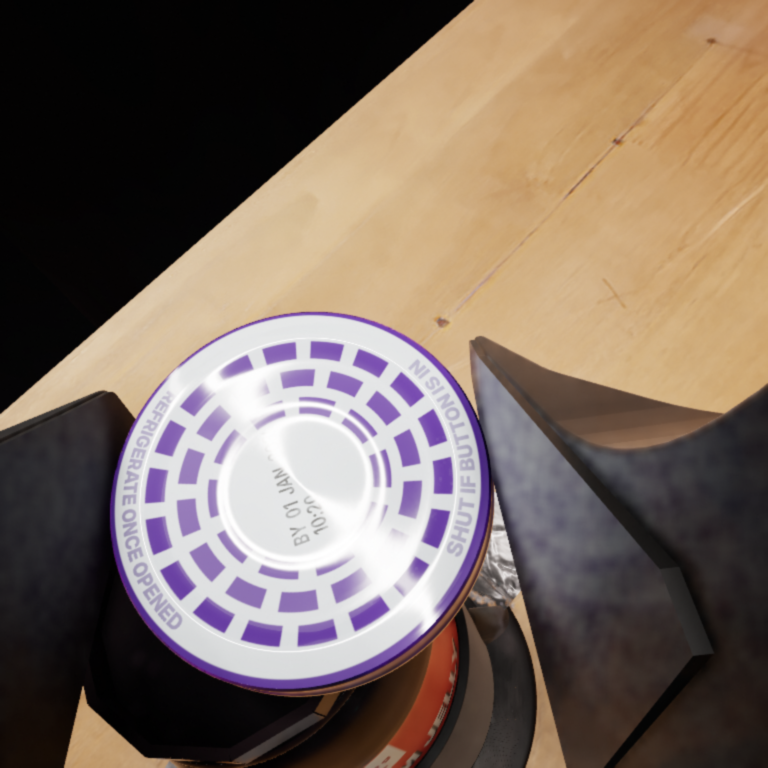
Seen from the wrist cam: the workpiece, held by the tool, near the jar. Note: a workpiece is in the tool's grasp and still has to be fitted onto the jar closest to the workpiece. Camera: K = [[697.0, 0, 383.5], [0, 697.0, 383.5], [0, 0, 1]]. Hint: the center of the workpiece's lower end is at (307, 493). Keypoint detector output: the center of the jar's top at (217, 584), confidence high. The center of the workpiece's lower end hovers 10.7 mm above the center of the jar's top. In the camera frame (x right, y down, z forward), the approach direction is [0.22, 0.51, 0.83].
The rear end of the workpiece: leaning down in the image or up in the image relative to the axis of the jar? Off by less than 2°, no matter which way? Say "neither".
Down

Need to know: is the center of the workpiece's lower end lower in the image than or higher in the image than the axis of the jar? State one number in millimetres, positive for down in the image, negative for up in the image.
-12.1
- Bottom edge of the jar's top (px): (195, 765)
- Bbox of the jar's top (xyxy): [71, 442, 369, 762]
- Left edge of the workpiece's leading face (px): (129, 504)
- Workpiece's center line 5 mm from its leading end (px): (301, 486)
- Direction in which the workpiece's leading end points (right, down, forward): [0.11, 0.39, 0.91]
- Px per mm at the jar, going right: 4.9
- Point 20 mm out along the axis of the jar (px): (166, 551)
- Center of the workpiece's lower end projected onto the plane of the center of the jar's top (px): (324, 514)
